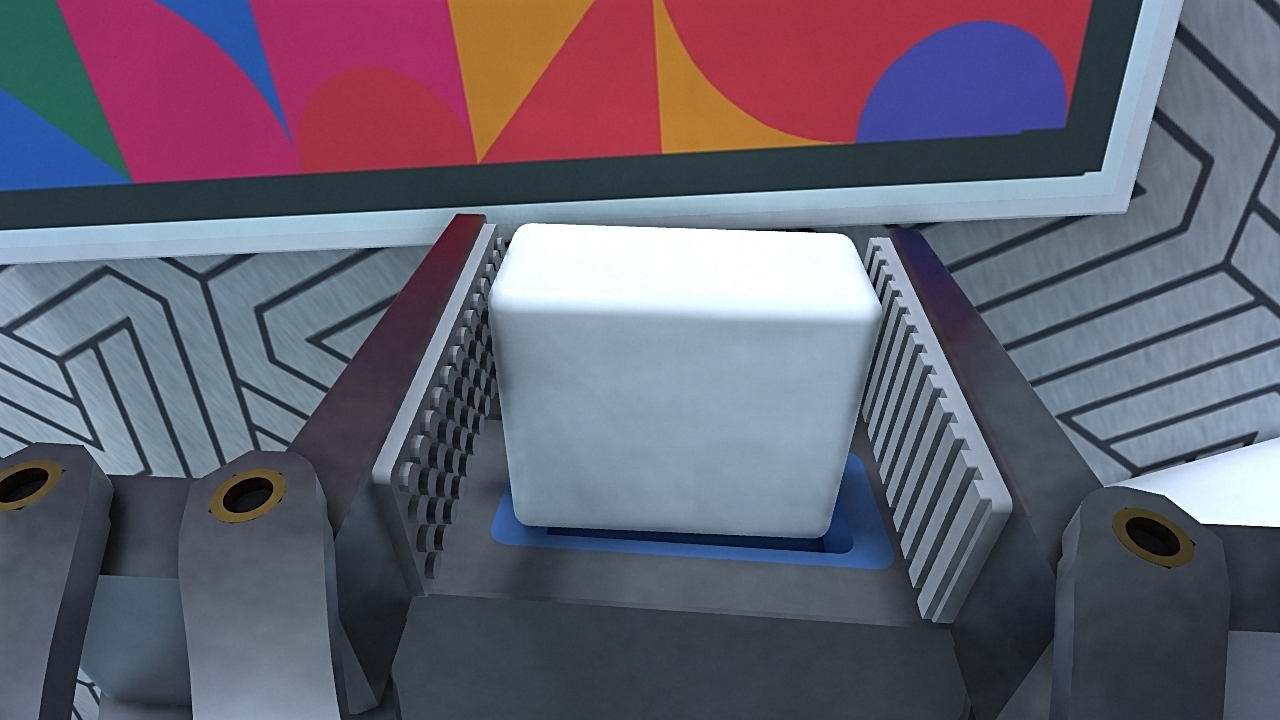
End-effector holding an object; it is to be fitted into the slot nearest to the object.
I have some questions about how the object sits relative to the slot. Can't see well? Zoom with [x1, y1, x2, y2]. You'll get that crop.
[320, 80, 960, 720]
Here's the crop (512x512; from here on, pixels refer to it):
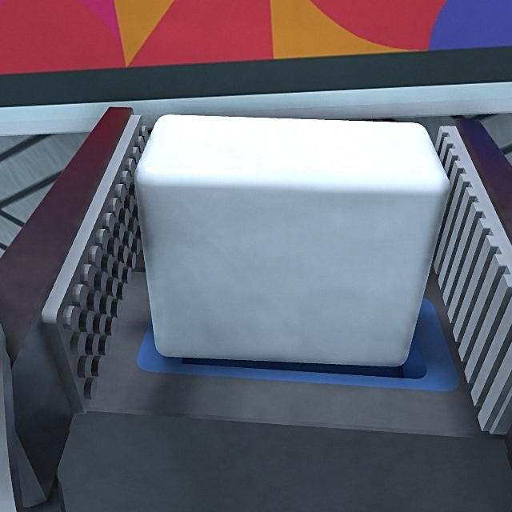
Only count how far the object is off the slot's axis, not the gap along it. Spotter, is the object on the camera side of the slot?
Yes
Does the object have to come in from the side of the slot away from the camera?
No
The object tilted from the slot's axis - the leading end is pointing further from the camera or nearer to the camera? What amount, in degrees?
further, 6°
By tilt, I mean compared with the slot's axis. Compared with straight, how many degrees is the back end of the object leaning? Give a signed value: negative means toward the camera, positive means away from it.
-6°
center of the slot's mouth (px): (296, 330)
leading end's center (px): (280, 326)
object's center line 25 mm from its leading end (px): (285, 245)
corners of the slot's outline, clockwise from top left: (185, 288), (408, 302), (429, 380), (164, 362)
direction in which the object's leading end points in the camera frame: [-0.02, 0.81, 0.58]
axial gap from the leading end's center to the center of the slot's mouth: 3 mm
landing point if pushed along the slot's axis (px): (280, 334)
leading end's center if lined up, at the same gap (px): (296, 321)
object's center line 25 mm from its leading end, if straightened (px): (286, 239)
